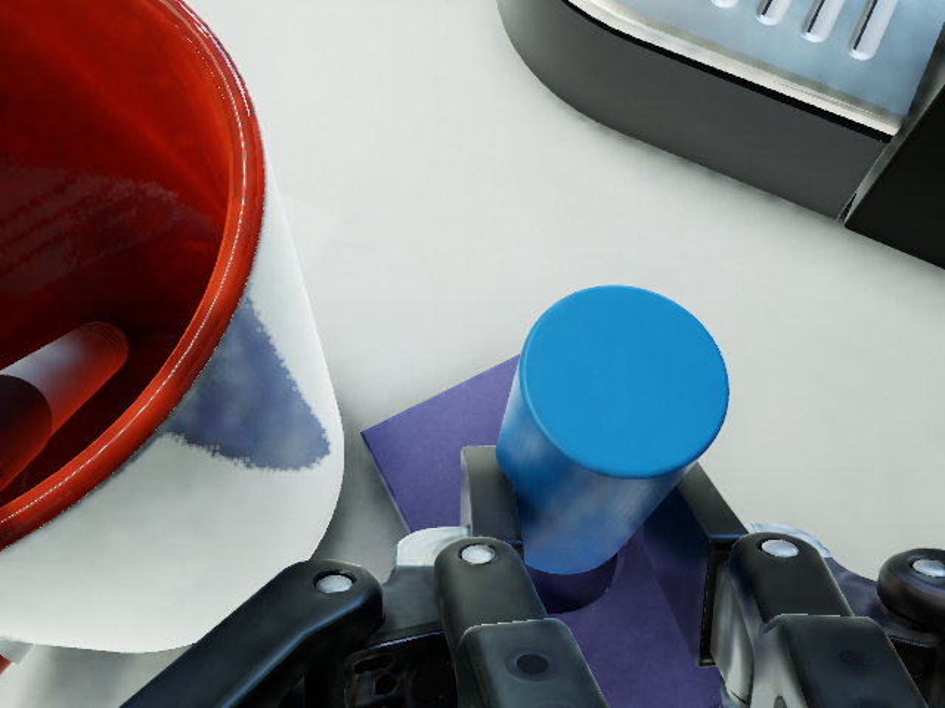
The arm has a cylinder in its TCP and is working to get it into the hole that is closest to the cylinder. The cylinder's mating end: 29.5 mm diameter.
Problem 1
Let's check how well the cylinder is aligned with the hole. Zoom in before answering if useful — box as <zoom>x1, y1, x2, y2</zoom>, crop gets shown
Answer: <zoom>410, 330, 780, 700</zoom>
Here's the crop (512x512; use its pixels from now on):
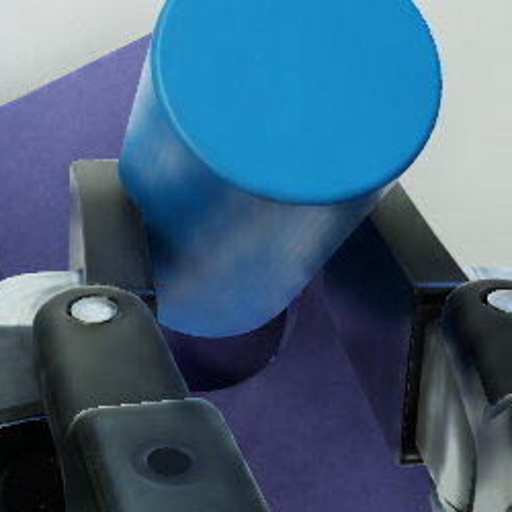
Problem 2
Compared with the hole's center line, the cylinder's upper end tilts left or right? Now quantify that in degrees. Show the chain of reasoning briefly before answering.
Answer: Leading end at (206, 234)
50 mm back along its center line: (277, 98)
If it were straight, that would be at (250, 117)
The difference has a component of 28.9 px right
At about 9.49 px/mm, that's 28.9 / 9.49 = 3.0 mm
Its upper end leans asin(3.0 / 50) = 3° that way, so its leading end points left
Final answer: right, 3 degrees
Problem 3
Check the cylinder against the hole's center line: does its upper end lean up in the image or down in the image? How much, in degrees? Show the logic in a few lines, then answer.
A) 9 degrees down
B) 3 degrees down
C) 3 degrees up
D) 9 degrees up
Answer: Leading end at (206, 234)
50 mm back along its center line: (277, 98)
If it were straight, that would be at (250, 117)
The difference has a component of 20.3 px up in the image
At about 8.94 px/mm, that's 20.3 / 8.94 = 2.3 mm
Its upper end leans asin(2.3 / 50) = 3° that way, so its leading end points down in the image
Final answer: C
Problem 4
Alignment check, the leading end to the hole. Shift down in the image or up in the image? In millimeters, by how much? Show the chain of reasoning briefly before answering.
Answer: Leading end at (206, 234), hole at (194, 283)
Gap along the axis ≈ 7.9 mm
Pushed straight in, it lands at (201, 247)
Its miss has a component of 36.6 px up in the image
Scale that way ≈ 6.78 px/mm
Offset = 36.6 / 6.78 = 5.4 mm
Final answer: down, 5.4 mm
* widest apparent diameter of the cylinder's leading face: 212 px
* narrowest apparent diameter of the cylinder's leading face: 197 px
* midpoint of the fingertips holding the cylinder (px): (224, 222)
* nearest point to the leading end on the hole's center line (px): (199, 272)
